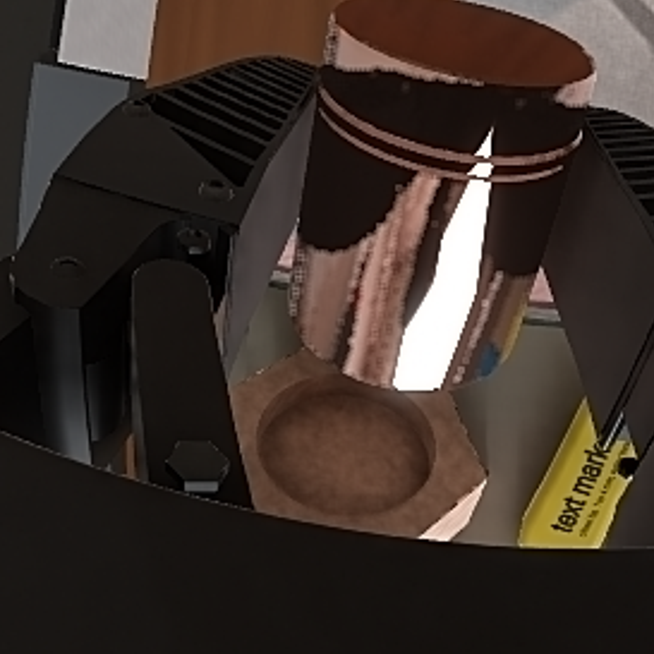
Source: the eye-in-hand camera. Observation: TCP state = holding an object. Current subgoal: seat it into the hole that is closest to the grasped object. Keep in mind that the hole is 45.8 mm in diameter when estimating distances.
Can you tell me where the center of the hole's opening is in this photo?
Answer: [346, 441]
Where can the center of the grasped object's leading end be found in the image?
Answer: [401, 315]
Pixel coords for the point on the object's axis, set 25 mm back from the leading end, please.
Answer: [427, 205]
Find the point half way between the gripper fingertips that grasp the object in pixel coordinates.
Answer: [433, 132]
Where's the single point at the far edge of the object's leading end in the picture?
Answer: [409, 254]
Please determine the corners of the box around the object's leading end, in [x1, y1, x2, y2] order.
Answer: [287, 251, 513, 395]
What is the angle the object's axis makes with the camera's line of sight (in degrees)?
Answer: 52
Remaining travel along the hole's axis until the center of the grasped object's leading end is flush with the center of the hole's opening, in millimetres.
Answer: 64.7 mm
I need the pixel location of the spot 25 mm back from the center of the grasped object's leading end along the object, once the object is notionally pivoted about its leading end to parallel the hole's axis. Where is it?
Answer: [420, 217]
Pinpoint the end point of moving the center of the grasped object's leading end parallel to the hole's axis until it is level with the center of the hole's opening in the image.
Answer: [368, 480]
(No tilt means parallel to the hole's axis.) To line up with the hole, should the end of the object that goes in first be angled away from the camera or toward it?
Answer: away
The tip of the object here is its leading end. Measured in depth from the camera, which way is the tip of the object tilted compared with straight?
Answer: Toward the camera
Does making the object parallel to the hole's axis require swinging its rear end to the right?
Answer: no
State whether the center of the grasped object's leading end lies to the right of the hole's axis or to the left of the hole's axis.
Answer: right
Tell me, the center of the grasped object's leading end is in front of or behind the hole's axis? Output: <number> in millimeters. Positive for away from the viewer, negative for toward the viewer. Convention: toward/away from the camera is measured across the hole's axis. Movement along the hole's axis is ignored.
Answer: -11.2
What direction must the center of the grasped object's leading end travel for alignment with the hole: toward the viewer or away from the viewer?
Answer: away
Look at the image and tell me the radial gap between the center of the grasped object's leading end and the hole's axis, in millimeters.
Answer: 13.2
